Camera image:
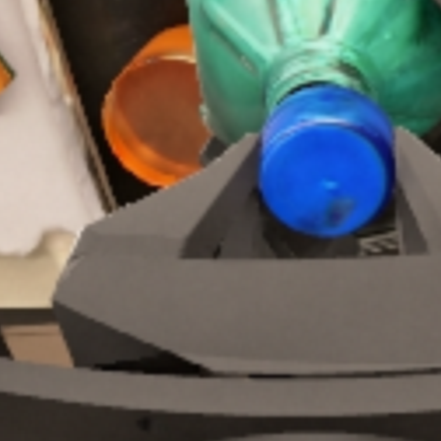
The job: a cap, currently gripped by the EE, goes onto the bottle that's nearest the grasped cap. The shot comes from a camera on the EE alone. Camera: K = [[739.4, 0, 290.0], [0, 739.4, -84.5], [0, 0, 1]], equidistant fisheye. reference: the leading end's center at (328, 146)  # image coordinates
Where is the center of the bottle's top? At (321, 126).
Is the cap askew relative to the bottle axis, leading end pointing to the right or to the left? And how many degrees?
1° right
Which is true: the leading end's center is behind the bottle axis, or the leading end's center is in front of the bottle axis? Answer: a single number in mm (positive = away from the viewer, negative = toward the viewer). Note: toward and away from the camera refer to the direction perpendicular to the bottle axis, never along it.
+4.3
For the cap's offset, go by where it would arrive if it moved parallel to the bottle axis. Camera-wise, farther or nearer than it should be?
Farther
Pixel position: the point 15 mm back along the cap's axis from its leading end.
(327, 171)
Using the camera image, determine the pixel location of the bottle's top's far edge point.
(320, 171)
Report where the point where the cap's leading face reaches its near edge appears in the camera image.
(329, 83)
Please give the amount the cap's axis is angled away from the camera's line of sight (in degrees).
24
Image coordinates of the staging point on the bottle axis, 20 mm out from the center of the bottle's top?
(320, 164)
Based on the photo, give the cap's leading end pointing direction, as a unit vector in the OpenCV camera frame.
[0.06, -0.11, 0.99]
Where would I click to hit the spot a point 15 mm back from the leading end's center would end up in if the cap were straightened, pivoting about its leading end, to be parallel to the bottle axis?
(328, 176)
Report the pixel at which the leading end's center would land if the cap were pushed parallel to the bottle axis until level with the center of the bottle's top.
(328, 140)
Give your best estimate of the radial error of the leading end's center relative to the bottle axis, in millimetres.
4.7
